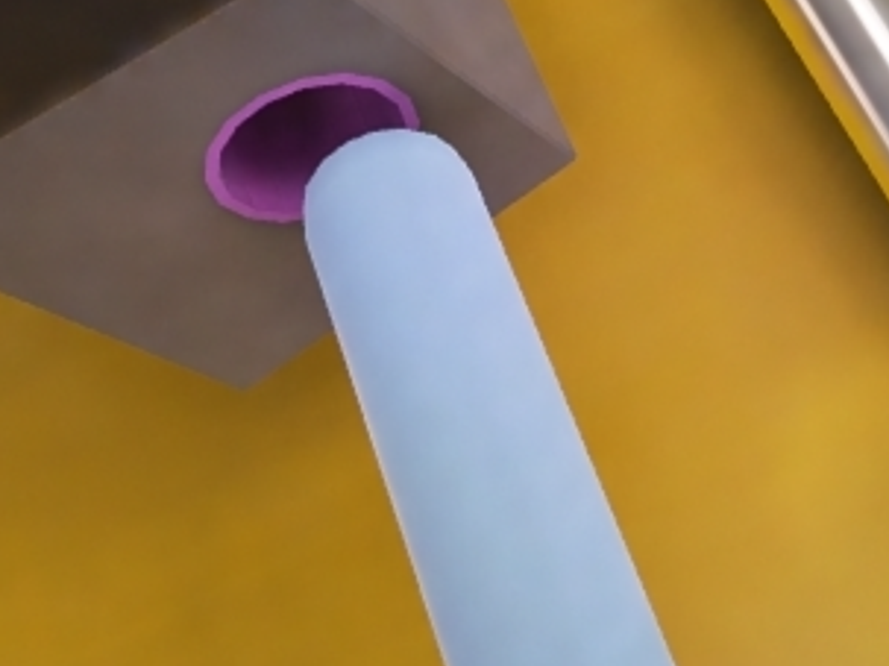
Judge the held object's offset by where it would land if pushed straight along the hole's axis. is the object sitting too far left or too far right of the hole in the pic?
too far right
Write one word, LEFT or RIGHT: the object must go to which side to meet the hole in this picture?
LEFT
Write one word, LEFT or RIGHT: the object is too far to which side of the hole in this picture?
RIGHT
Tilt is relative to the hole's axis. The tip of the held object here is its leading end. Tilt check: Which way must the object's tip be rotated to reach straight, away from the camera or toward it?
The tip must be rotated 3.7° toward the camera.
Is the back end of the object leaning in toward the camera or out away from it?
toward
